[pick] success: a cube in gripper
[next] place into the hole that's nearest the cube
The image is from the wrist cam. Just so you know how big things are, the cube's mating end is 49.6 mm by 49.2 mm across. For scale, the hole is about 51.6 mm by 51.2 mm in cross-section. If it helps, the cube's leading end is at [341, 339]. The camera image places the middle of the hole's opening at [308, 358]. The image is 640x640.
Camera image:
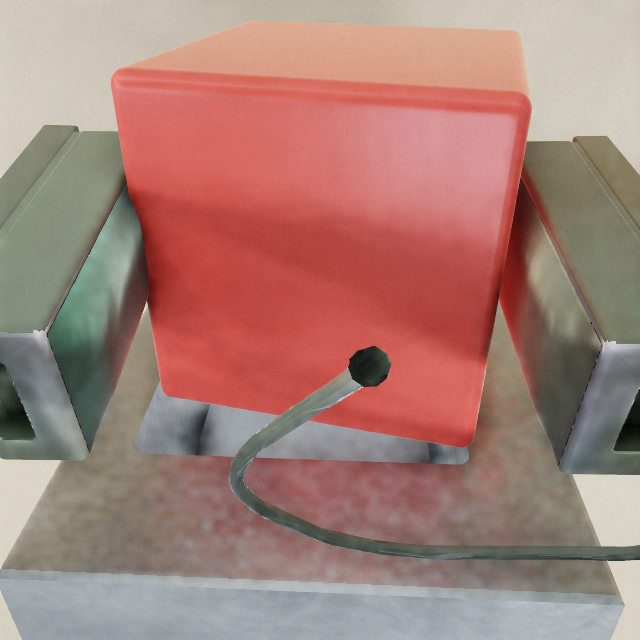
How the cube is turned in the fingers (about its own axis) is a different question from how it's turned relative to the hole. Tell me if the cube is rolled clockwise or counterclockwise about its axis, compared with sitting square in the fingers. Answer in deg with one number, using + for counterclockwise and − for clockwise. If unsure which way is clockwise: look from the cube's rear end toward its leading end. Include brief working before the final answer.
Across its leading end, its midline runs from [217, 321] to [477, 358]
Square in the fingers, that would run from [209, 337] to [475, 340]
So it's rolled about 13° clockwise
So: -13

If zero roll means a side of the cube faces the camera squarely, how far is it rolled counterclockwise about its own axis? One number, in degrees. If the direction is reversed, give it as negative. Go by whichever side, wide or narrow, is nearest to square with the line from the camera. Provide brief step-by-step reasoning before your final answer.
Across its leading end, its midline runs from [217, 321] to [477, 358]
Square to the camera, that would run from [209, 336] to [476, 342]
So it's rolled about 12° clockwise
So: -12

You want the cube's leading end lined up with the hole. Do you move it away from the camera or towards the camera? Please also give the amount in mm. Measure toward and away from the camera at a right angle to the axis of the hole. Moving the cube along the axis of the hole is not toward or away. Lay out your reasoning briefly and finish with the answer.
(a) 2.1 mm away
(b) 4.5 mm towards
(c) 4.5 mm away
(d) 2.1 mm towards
Leading end at [341, 339], hole at [308, 358]
Gap along the axis ≈ 2.9 mm
Pushed straight in, it lands at [341, 352]
Its miss has a component of 6.6 px away from the camera
Scale that way ≈ 3.11 px/mm
Offset = 6.6 / 3.11 = 2.1 mm
So: d

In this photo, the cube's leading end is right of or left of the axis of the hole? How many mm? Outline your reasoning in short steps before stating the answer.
Leading end at [341, 339], hole at [308, 358]
Gap along the axis ≈ 2.9 mm
Pushed straight in, it lands at [341, 352]
Its miss has a component of 32.9 px right
Scale that way ≈ 5.39 px/mm
Offset = 32.9 / 5.39 = 6.1 mm
So: right, 6.1 mm

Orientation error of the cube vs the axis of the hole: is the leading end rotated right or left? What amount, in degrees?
0°

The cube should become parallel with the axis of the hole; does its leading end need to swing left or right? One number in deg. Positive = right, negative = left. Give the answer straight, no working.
0

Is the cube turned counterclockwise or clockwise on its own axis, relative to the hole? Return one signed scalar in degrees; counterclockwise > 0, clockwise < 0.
-11

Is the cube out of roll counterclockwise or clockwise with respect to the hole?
clockwise

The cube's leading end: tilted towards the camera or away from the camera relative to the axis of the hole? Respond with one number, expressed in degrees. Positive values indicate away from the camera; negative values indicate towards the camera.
0

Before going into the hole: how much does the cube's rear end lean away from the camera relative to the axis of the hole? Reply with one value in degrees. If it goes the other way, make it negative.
0

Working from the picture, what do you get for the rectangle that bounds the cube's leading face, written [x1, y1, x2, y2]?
[158, 265, 482, 455]

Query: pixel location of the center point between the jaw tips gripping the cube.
[326, 175]

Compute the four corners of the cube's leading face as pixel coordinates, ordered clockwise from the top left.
[259, 265], [482, 291], [471, 455], [158, 401]

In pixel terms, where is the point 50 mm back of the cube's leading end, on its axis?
[348, 45]

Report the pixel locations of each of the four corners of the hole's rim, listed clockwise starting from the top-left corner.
[200, 287], [433, 293], [471, 464], [128, 453]

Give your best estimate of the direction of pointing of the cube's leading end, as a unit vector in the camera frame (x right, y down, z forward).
[0.00, 0.85, 0.53]
